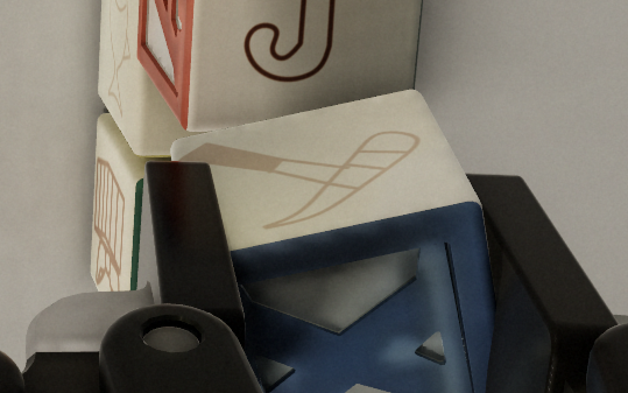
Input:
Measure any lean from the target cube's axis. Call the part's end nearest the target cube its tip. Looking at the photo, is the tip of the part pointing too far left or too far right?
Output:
It's pointing too far right.
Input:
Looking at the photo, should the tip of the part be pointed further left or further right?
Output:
It should be pointed further left.
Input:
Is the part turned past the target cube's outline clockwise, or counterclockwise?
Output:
counterclockwise
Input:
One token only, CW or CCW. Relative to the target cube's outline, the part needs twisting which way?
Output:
CW
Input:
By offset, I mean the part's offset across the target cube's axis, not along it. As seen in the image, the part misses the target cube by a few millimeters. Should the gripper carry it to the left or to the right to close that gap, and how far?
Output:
To the right, 3 mm
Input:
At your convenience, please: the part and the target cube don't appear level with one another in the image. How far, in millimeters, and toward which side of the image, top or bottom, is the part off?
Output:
Toward the top, 2 mm
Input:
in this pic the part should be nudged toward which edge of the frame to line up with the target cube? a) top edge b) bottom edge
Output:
b
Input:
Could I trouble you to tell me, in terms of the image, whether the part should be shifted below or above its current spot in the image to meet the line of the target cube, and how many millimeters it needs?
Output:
Below, 2 mm
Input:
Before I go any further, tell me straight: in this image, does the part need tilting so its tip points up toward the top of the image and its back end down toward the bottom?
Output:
No
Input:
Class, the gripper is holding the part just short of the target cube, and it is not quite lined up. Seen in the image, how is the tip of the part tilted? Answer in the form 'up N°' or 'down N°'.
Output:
up 3°
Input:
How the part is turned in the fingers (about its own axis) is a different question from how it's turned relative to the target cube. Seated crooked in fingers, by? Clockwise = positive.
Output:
-15°
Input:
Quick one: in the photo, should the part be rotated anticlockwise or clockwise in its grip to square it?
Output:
It should be rotated clockwise in its grip.
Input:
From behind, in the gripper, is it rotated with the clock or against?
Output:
against
